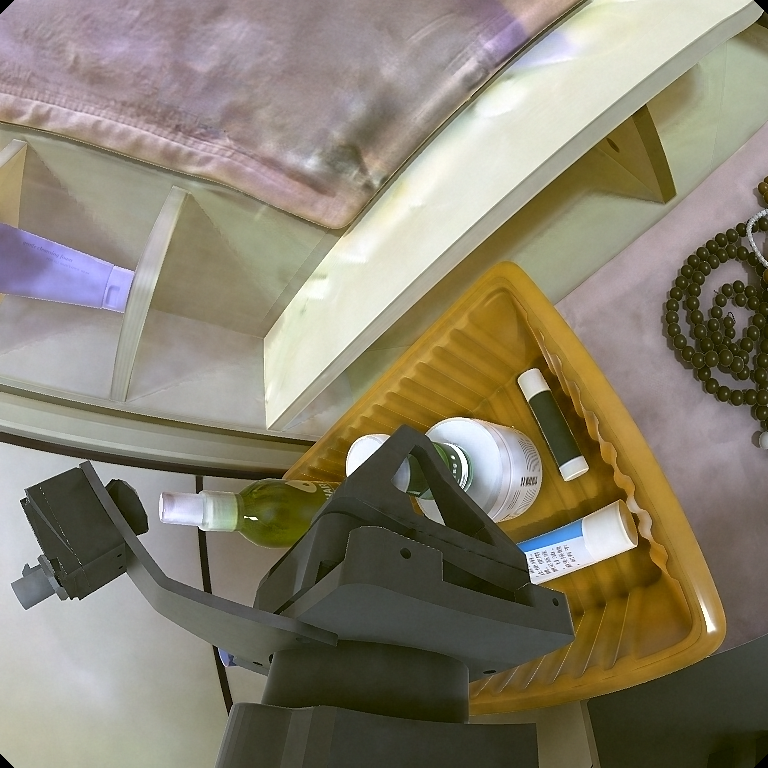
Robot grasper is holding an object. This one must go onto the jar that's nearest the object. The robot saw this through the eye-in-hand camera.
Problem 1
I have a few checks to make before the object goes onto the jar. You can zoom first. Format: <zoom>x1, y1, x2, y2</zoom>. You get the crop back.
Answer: <zoom>350, 430, 470, 550</zoom>
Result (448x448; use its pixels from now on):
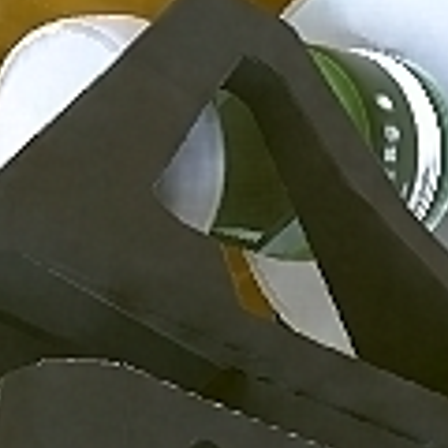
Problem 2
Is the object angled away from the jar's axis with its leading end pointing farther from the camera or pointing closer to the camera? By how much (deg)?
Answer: farther, 3 degrees
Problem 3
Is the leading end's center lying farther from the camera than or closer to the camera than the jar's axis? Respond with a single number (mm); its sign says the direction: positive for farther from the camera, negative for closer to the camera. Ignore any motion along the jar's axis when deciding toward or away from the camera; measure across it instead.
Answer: 1.6
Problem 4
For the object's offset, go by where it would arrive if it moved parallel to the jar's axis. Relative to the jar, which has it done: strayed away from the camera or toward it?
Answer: away
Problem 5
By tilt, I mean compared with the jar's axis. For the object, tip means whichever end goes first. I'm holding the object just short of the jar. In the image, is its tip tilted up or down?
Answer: Up
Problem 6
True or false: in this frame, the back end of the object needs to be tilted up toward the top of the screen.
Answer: True
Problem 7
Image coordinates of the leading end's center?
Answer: (126,147)
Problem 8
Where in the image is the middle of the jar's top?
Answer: (241,151)
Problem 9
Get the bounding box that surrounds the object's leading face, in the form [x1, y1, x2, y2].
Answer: [39, 14, 226, 278]
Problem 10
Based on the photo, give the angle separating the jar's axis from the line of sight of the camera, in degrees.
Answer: 44 degrees
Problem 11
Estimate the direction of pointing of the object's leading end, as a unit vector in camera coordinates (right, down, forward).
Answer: [0.72, 0.07, 0.69]
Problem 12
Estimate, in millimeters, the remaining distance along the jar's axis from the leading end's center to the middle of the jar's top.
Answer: 18.1 mm
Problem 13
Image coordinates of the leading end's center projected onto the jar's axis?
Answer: (135,144)
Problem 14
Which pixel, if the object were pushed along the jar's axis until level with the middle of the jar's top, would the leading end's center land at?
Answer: (232,154)
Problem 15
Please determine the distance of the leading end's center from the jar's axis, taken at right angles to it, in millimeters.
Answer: 1.6 mm
